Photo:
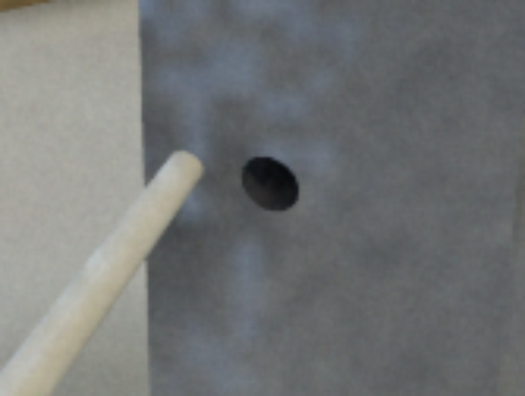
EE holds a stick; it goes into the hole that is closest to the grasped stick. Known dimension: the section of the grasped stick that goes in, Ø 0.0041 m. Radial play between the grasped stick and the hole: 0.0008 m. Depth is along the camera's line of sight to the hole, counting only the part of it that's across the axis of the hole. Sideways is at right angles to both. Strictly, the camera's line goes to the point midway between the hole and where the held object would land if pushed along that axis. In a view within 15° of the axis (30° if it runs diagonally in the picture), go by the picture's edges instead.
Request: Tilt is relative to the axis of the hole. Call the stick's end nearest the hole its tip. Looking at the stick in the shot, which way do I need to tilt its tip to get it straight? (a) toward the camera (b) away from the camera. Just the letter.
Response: b
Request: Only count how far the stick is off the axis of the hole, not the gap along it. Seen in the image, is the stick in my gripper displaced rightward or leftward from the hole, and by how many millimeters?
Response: Leftward, 6.8 mm
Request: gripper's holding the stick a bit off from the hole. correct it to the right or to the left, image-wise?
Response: to the right
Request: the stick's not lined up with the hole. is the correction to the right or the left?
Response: to the right
